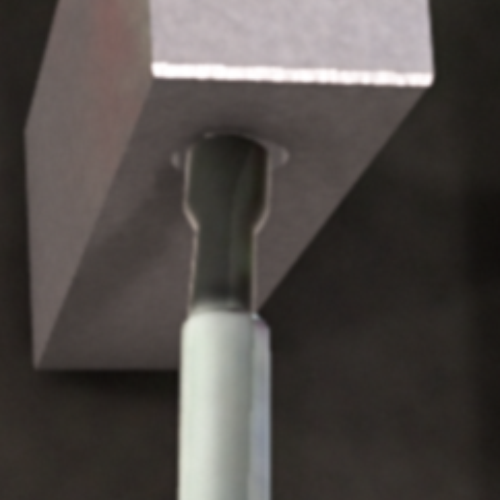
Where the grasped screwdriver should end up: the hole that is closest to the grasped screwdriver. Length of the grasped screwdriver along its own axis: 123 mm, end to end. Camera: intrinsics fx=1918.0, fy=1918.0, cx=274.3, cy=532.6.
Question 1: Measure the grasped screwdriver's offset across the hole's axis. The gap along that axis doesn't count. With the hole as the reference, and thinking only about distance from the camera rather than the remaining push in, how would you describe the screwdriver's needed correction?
Further from the camera

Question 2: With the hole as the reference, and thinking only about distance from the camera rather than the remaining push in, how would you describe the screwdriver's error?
Closer to the camera than the target

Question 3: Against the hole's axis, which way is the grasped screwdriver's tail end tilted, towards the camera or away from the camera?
Towards

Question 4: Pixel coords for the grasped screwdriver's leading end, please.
(228, 150)

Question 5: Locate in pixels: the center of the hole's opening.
(230, 158)

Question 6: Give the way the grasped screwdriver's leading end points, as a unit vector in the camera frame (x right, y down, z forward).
[0.00, -0.93, 0.36]

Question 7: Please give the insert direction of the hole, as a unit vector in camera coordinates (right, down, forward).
[-0.06, -0.99, 0.16]

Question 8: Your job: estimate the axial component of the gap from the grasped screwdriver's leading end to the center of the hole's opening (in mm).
1.0 mm

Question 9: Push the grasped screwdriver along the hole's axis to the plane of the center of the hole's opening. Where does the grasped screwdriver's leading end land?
(228, 137)
